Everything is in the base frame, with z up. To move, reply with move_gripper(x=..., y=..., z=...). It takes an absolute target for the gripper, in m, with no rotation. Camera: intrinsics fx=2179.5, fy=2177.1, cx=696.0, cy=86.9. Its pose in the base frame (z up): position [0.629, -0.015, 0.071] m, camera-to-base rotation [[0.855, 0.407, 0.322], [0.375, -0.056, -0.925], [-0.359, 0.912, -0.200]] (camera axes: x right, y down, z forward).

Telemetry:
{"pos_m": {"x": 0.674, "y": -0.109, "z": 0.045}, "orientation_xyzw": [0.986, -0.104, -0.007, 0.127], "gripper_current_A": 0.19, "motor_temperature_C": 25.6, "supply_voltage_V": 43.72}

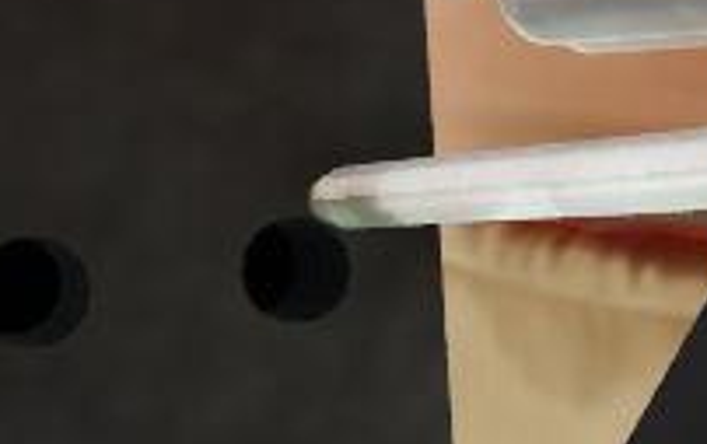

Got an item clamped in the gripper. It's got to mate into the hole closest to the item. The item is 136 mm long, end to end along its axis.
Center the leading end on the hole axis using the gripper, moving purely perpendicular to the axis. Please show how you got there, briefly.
Now at {"x": 0.674, "y": -0.109, "z": 0.045}
Move by {"x": 0.000, "y": 0.000, "z": 0.005}
x: 0.674 + 0.000 = 0.674
y: -0.109 + 0.000 = -0.109
z: 0.045 + 0.005 = 0.050
Answer: move_gripper(x=0.674, y=-0.109, z=0.050)
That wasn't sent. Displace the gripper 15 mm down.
move_gripper(x=0.674, y=-0.109, z=0.030)
